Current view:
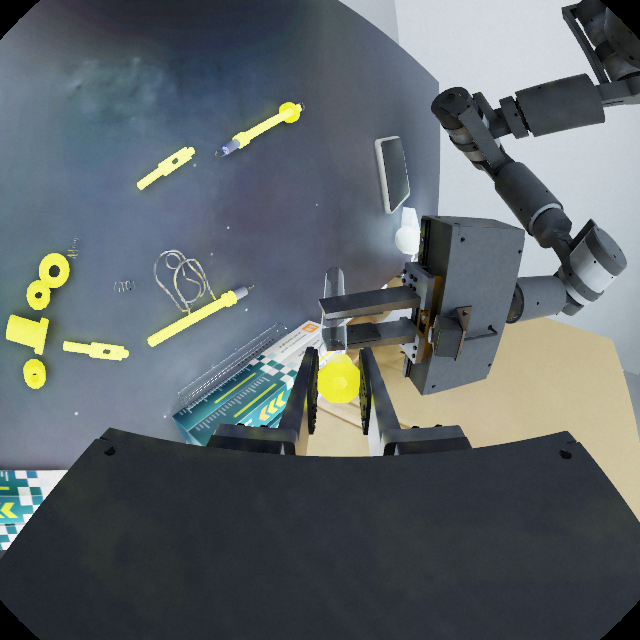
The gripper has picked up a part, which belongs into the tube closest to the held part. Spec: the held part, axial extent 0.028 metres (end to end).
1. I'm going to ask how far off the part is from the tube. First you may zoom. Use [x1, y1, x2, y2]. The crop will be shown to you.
[290, 320, 390, 420]
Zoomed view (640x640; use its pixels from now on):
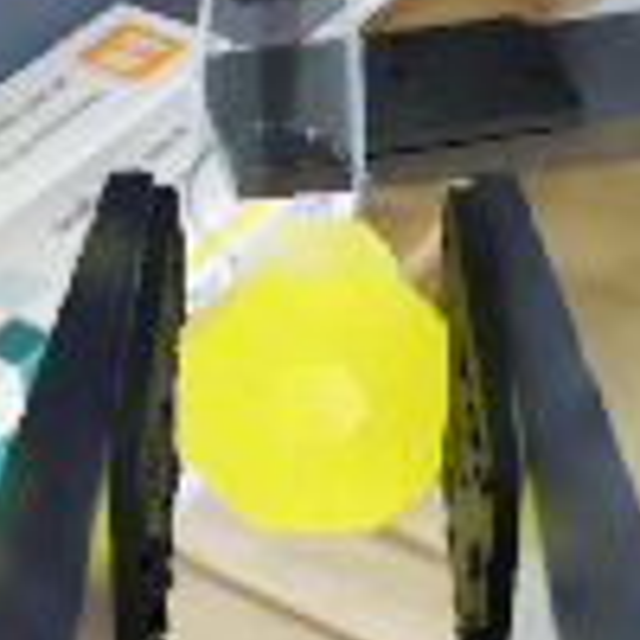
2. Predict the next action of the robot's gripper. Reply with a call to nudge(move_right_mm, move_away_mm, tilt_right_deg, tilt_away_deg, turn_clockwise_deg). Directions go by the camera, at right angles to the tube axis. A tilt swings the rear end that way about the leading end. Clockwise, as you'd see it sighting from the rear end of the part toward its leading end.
nudge(-4.1, 0.1, 0, 17, 0)
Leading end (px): (315,287)
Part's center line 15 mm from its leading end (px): (316,346)
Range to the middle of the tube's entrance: 19.3 cm
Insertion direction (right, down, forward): [0.05, -0.49, 0.87]
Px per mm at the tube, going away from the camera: 7.9
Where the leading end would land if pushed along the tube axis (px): (315,199)
